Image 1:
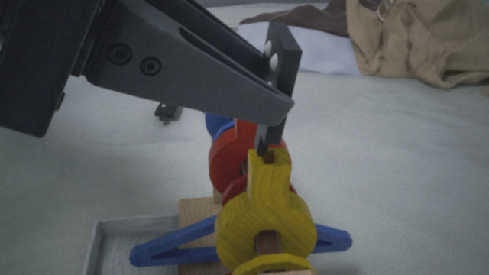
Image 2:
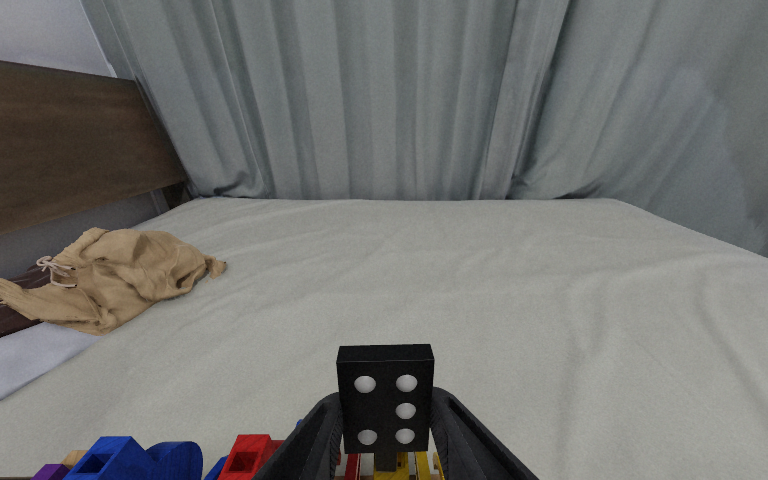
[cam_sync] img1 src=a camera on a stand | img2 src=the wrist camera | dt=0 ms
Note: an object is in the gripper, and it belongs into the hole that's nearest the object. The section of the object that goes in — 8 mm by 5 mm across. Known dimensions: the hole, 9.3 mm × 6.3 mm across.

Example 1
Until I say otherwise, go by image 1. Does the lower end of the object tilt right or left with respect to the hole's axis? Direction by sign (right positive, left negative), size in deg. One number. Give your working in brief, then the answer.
Lower end at (259, 152)
50 mm back along its center line: (281, 51)
If it were straight, that would be at (263, 50)
The difference has a component of 17.7 px right
At about 2.52 px/mm, that's 17.7 / 2.52 = 7.0 mm
Its rear end leans asin(7.0 / 50) = 8° that way, so its lower end points left
Answer: -8

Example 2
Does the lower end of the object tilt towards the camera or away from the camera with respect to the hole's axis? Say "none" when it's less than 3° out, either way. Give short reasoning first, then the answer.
If it were straight, the object would be seen about 54° from end-on
It's seen about 55° from end-on
Its rear end leans 55 - 54 = 1° away from the camera, so its lower end points towards the camera
Answer: none

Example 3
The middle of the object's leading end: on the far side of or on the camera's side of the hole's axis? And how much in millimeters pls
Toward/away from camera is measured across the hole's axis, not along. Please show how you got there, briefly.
Image 1: lower end at (259, 152), hole at (269, 156)
Image 2: lower end at (386, 468), hole at (390, 455)
Let g be the gap along the axis, d the offset away from image 1's camera, and s the offset to the right in image 1
s ≈ -4.5 mm
In image 1 it looks 1.6 mm out along the axis: 0.81 g + 0.59 d + 0.01 s = 1.6
In image 2 it looks -1.8 mm across the axis (right is positive): -0.98 d + 0.17 s = -1.8
Solving: g = 1.3 mm, d = 1.1 mm
Answer: 1.1 mm to the far side

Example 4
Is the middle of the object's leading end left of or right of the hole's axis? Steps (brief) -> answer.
Lower end at (259, 152), hole at (269, 156)
Gap along the axis ≈ 1.2 mm
Pushed straight in, it lands at (259, 155)
Its miss has a component of 9.9 px left
Scale that way ≈ 2.17 px/mm
Offset = 9.9 / 2.17 = 4.6 mm
Answer: Left
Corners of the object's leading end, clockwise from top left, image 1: (254, 148), (262, 148), (265, 157), (256, 157)
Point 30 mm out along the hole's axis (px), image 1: (272, 99)
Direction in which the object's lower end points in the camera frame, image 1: [-0.15, 0.82, 0.55]
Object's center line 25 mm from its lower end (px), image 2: (385, 423)
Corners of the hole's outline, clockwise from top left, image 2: (378, 445), (402, 445), (403, 466), (378, 467)
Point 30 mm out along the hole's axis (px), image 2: (390, 414)
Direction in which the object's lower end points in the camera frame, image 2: [0.01, 0.95, 0.32]
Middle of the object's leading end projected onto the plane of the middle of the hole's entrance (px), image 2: (386, 469)
